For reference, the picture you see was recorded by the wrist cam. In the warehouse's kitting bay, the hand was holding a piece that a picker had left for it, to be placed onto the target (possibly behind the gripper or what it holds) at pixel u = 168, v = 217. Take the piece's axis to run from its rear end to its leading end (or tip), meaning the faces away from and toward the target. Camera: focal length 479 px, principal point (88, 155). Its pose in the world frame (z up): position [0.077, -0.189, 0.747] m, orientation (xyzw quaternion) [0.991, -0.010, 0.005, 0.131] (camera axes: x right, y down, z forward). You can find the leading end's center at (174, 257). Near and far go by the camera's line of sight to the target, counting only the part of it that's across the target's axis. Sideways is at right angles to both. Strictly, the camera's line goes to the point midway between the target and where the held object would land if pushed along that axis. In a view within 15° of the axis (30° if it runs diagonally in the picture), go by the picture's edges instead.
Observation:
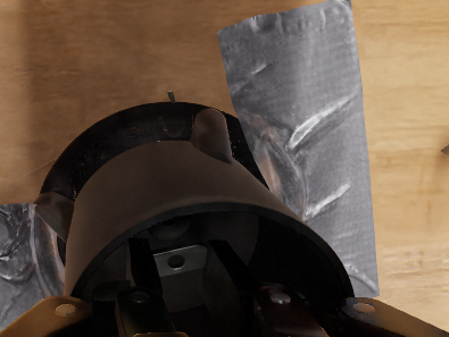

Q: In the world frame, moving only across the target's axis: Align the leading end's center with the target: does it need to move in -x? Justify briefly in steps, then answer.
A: Move right ≈ 3.7 mm, along [0.92, 0.38, 0.00]
Move away from the camera ≈ -5.2 mm, along [0.38, -0.92, 0.00]
x: 3.7 × 0.92 + -5.2 × 0.38 = 1.4 mm
Final answer: No

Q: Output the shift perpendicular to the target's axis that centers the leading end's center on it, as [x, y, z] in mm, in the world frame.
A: [1.4, 6.2, 0.0]

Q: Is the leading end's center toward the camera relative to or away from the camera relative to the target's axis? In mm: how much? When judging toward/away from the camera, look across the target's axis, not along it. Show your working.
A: Leading end at (174, 257), target at (168, 217)
Gap along the axis ≈ 21.0 mm
Pushed straight on, it lands at (164, 232)
Its miss has a component of 12.4 px away from the camera
Scale that way ≈ 2.37 px/mm
Offset = 12.4 / 2.37 = 5.2 mm
Final answer: 5.2 mm away

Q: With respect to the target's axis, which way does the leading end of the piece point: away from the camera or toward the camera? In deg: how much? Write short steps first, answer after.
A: If it were straight, the piece would be seen about 29° from end-on
It's seen about 35° from end-on
Its rear end leans 35 - 29 = 6° away from the camera, so its leading end points toward the camera
Final answer: 6° toward

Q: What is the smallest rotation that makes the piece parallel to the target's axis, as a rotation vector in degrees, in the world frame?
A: [-6, 1, 0]

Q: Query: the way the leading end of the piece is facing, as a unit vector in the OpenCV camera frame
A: [0.00, -0.36, 0.93]
